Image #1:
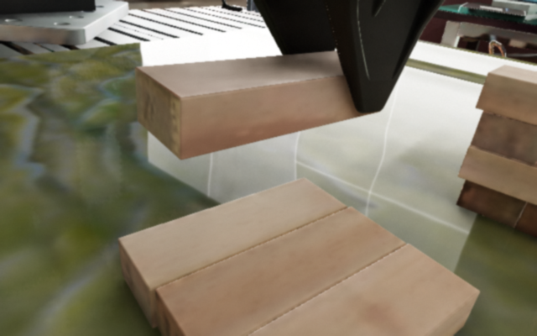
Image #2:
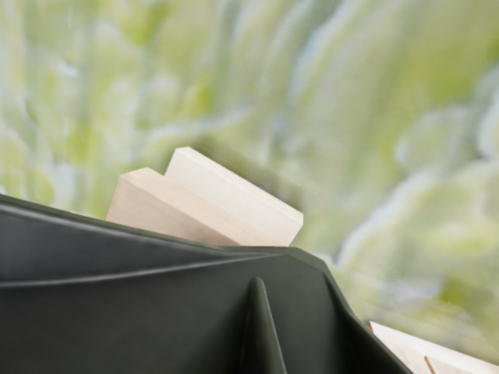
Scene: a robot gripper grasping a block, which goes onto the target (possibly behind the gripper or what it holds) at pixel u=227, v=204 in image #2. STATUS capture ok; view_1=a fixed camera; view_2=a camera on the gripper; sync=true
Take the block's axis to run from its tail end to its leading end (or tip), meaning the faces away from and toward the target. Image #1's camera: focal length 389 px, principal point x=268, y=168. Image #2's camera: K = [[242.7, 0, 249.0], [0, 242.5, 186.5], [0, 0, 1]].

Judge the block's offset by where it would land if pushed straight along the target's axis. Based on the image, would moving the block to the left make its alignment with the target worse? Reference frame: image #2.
No

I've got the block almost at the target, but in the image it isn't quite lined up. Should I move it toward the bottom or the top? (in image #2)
top

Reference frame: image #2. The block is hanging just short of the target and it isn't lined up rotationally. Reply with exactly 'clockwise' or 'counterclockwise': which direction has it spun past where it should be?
counterclockwise

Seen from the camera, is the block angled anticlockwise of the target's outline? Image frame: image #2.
Yes
